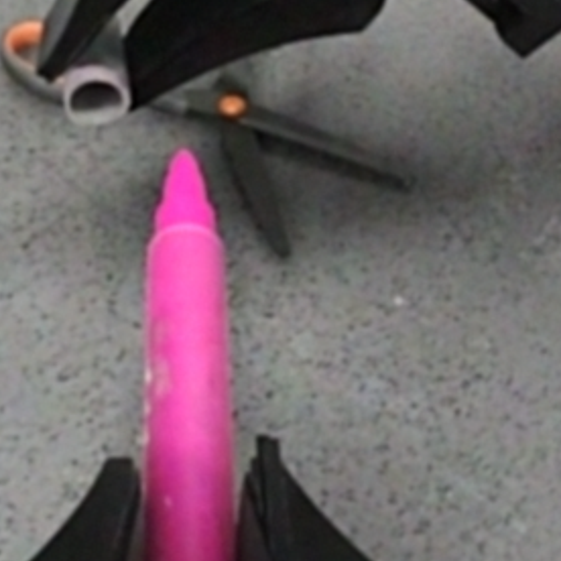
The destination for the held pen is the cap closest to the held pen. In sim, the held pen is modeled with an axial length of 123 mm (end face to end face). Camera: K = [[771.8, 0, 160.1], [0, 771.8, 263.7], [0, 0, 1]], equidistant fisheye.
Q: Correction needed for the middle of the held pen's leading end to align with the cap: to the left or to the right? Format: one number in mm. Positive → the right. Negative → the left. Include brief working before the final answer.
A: Leading end at (183, 153), cap at (96, 102)
Gap along the axis ≈ 15.0 mm
Pushed straight in, it lands at (175, 110)
Its miss has a component of 77.0 px to the right
Scale that way ≈ 4.34 px/mm
Offset = 77.0 / 4.34 = 17.7 mm
=> -17.7
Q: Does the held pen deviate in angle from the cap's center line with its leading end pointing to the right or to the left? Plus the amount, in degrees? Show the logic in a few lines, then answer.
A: Leading end at (183, 153)
50 mm back along its center line: (187, 358)
If it were straight, that would be at (220, 342)
The difference has a component of 34.1 px to the left
At about 5.55 px/mm, that's 34.1 / 5.55 = 6.1 mm
Its tail end leans asin(6.1 / 50) = 7° that way, so its leading end points to the right
=> Right, 7°
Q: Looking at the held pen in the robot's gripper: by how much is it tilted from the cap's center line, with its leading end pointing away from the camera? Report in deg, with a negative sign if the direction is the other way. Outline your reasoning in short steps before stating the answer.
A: If it were straight, the held pen would be seen about 43° from end-on
It's seen about 48° from end-on
Its tail end leans 48 - 43 = 5° further from the camera, so its leading end points nearer to the camera
=> -5
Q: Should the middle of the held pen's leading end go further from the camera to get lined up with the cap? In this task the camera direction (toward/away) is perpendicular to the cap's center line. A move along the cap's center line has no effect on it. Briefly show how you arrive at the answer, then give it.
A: Leading end at (183, 153), cap at (96, 102)
Gap along the axis ≈ 15.0 mm
Pushed straight in, it lands at (175, 110)
Its miss has a component of 19.6 px further from the camera
Scale that way ≈ 3.36 px/mm
Offset = 19.6 / 3.36 = 5.8 mm
=> No
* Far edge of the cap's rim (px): (100, 122)
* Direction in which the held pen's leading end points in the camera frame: [0.00, -0.83, 0.56]
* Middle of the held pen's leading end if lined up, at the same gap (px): (99, 145)
